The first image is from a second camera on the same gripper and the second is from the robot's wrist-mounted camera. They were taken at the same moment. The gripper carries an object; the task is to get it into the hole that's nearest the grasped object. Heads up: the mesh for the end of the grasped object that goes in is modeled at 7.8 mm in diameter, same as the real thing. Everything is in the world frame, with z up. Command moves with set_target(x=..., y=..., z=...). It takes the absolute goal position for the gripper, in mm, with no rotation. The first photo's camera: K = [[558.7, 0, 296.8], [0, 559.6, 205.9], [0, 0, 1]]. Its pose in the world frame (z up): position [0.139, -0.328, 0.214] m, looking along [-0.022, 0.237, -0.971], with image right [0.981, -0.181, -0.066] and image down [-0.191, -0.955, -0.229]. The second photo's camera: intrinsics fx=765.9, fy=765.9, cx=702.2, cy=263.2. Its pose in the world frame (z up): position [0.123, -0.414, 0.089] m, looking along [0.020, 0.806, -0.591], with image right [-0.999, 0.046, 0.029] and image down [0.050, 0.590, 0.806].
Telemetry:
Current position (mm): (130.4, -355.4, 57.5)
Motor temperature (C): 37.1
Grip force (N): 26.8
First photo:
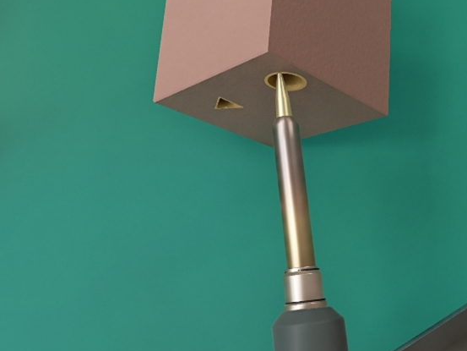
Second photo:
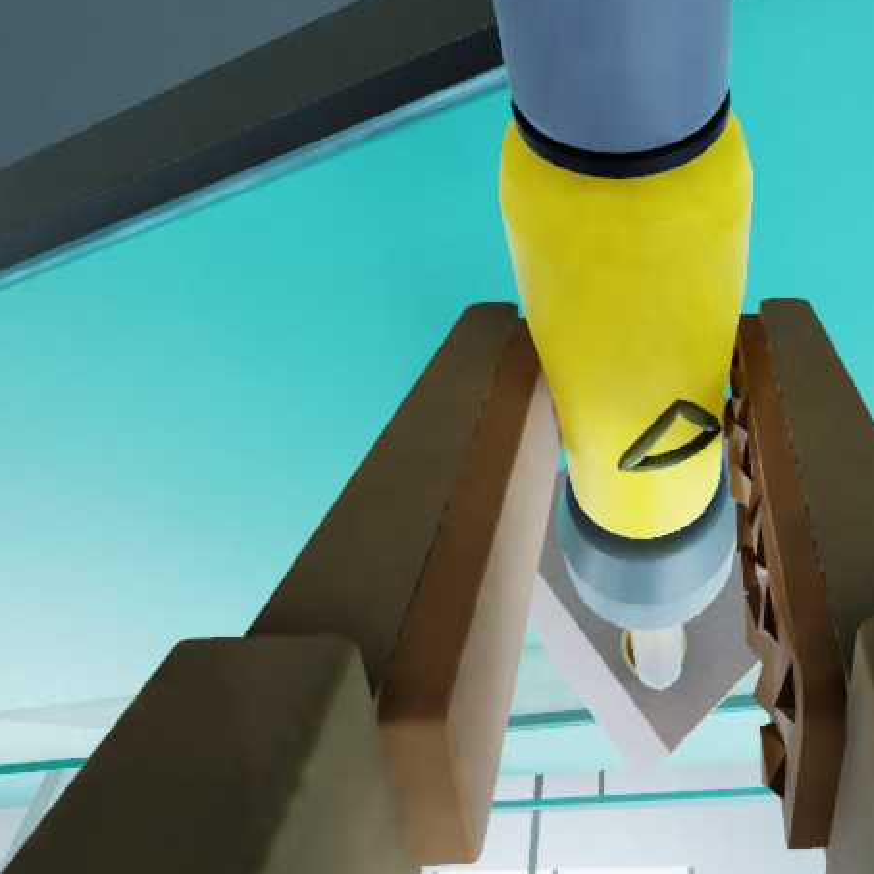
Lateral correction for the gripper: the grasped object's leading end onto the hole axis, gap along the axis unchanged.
set_target(x=131.5, y=-355.7, z=50.1)

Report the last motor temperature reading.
37.1 C
